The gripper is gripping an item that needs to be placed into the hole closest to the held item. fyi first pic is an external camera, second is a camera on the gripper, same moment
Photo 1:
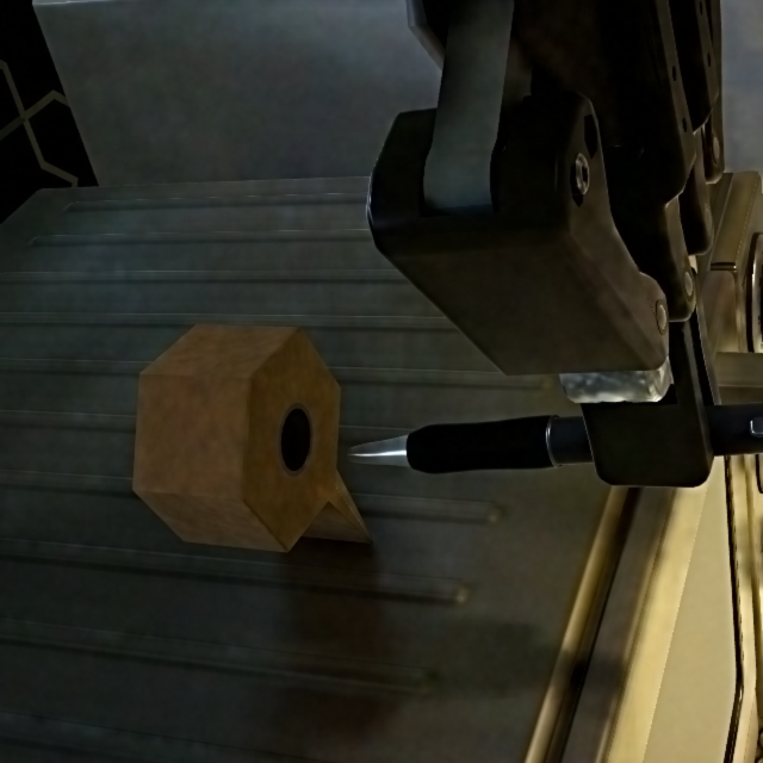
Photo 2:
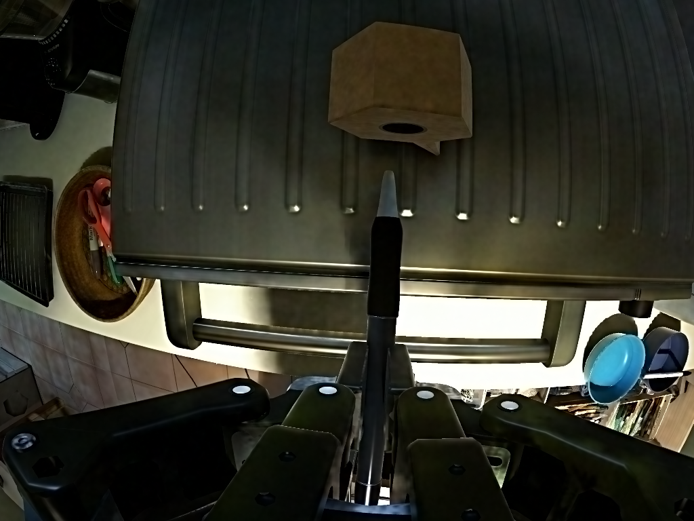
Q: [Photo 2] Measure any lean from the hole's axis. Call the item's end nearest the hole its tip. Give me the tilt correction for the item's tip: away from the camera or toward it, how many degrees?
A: Toward the camera, 8°
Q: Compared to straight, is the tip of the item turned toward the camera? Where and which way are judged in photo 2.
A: No
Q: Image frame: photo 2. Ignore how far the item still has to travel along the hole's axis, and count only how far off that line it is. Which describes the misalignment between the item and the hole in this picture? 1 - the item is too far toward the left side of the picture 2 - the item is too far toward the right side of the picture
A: 1
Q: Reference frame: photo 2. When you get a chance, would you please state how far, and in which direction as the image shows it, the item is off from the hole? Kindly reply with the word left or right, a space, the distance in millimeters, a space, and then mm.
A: left 4.2 mm
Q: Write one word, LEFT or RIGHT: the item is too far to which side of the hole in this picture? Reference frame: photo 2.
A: LEFT
